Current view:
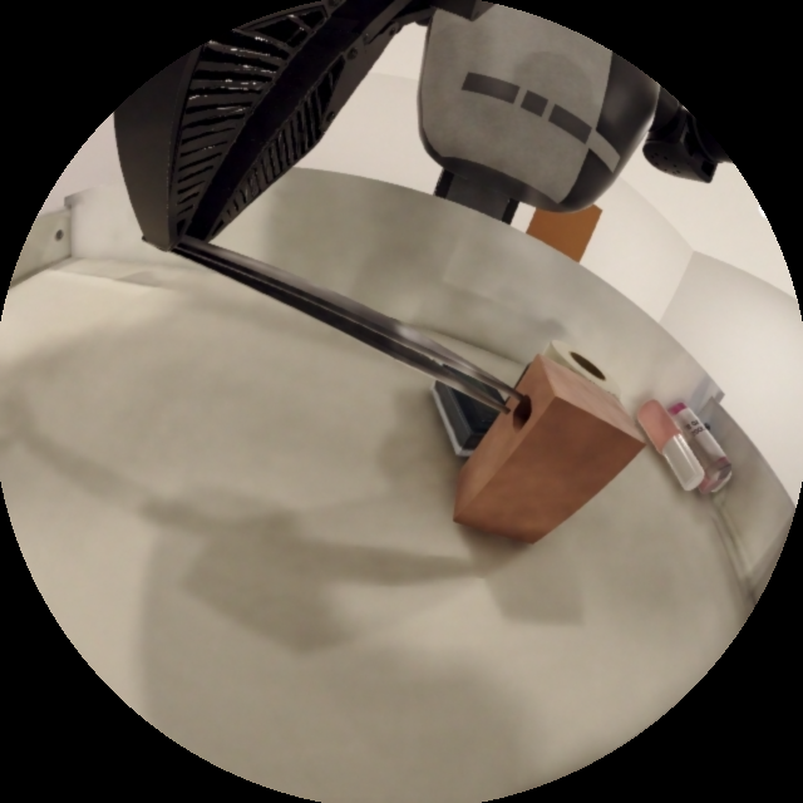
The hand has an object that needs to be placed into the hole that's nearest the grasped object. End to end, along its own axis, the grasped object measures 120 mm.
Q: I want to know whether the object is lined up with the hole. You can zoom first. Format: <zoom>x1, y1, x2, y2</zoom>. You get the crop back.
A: <zoom>410, 320, 580, 490</zoom>
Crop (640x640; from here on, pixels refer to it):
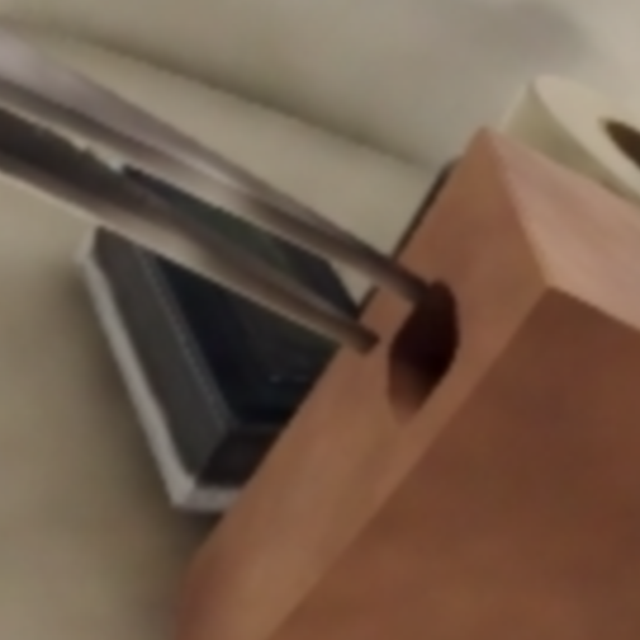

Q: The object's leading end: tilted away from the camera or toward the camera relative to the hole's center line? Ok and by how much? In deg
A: away, 14 deg

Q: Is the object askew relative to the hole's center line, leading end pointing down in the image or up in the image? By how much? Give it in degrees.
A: down, 5 deg
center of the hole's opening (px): (420, 350)
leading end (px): (395, 319)
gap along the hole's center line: 2.5 mm
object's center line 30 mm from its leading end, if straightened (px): (25, 165)
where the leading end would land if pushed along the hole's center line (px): (423, 331)
